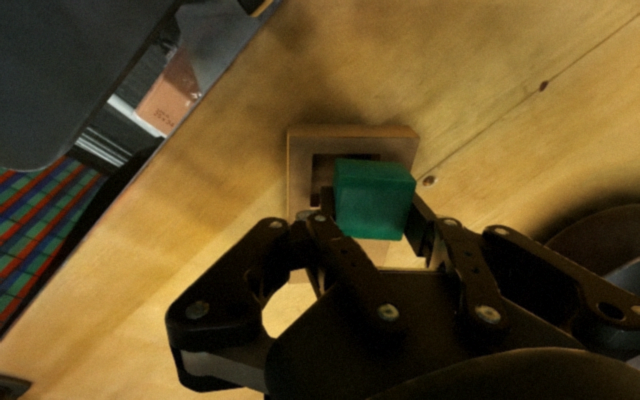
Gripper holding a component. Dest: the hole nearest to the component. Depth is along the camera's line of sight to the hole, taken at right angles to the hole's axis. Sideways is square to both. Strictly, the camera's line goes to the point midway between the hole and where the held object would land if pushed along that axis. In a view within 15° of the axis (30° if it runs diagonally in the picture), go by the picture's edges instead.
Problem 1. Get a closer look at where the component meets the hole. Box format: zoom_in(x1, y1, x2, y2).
zoom_in(260, 80, 450, 270)
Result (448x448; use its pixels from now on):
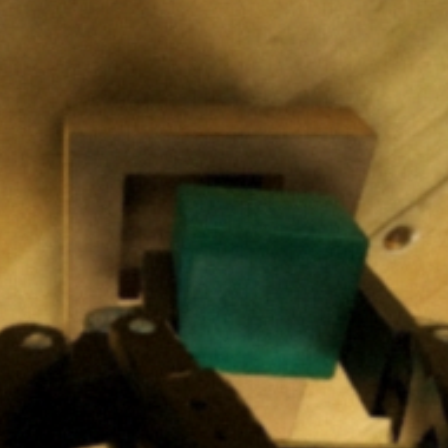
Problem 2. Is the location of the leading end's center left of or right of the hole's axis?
right
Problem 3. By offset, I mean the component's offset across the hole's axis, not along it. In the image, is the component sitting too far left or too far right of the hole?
Right
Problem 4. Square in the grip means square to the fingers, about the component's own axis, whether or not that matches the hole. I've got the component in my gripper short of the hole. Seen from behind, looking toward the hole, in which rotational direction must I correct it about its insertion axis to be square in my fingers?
Counter-clockwise
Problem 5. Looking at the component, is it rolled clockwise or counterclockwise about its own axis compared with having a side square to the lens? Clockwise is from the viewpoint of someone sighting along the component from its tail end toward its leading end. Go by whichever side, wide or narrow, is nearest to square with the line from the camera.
clockwise
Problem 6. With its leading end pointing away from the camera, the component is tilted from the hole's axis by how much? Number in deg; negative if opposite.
9.6
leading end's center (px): [246, 256]
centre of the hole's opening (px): [197, 240]
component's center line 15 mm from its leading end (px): [256, 284]
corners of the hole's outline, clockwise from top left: [124, 173], [286, 173], [260, 296], [117, 300]
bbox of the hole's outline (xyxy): [117, 173, 286, 300]
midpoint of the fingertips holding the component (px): [247, 286]
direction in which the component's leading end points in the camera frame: [-0.03, -0.47, 0.88]
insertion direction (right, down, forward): [-0.13, -0.59, 0.80]
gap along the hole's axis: 11 mm
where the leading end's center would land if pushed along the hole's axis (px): [235, 234]
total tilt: 9.9°
